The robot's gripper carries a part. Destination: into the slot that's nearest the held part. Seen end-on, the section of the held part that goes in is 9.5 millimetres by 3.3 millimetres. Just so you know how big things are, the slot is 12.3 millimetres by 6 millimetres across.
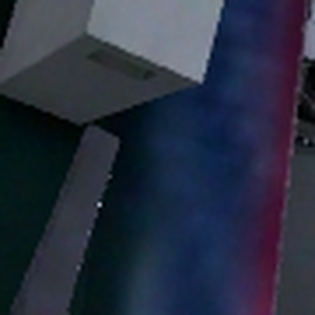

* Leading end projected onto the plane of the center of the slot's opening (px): (120, 73)

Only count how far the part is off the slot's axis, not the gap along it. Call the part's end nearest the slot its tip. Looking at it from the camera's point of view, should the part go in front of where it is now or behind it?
front

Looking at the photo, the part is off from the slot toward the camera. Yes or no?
No
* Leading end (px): (104, 132)
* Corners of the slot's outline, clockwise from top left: (83, 57), (100, 48), (159, 74), (141, 81)

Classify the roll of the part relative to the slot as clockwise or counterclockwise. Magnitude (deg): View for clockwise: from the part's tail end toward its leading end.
Unclear from this view: probably between 35° clockwise and 4° clockwise. A closer look or another angle would help.
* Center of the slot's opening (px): (121, 65)
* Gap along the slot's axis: 11.7 mm
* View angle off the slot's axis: 68°

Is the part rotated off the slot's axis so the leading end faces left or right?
Right
